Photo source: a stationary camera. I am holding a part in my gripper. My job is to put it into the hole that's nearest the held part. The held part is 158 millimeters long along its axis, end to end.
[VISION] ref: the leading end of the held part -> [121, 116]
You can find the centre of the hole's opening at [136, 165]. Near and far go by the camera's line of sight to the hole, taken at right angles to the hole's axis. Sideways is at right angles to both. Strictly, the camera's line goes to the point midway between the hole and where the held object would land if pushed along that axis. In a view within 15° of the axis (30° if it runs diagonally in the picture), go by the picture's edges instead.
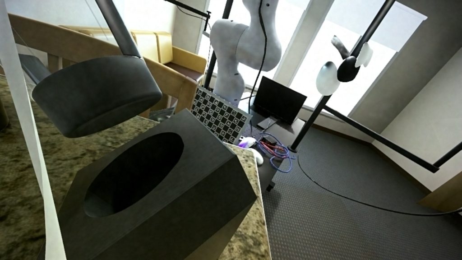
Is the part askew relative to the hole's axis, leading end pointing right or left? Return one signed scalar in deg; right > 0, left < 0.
-8
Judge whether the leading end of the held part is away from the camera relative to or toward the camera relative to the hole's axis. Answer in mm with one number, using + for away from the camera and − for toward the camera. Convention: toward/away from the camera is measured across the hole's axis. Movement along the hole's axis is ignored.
25.4
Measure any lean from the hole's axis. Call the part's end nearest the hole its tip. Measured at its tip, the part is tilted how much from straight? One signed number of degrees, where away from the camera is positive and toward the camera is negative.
-22°
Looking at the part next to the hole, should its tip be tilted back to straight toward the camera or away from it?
Its tip should be tilted back away from the camera.
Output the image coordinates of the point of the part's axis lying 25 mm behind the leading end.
[102, 87]
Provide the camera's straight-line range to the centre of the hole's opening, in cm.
14.6 cm
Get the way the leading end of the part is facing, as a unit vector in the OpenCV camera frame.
[0.47, 0.86, 0.18]
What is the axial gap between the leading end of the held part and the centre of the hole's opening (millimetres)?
29.9
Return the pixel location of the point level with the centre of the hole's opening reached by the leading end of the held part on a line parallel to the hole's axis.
[145, 142]
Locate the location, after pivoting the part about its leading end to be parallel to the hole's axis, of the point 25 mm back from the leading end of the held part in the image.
[97, 88]
